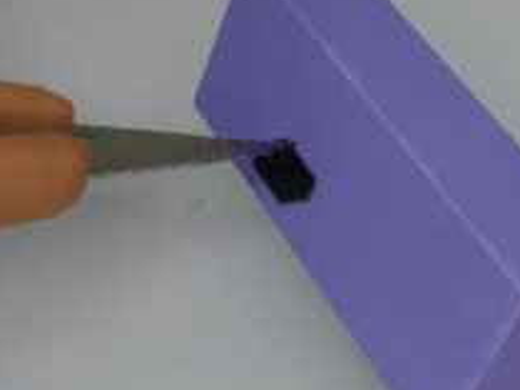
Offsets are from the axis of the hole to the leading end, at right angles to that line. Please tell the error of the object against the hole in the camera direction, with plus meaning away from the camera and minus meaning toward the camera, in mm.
-5.6 mm
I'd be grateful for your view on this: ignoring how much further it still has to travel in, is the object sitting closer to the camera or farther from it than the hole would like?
closer
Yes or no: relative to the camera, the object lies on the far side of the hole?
No
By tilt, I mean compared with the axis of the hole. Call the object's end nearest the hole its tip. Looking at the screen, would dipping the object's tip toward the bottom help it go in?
No
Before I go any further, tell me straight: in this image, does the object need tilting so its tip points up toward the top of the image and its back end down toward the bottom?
Yes
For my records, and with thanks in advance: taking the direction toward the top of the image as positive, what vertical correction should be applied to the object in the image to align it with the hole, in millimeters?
-2.8 mm
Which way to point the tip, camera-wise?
Away from the camera.
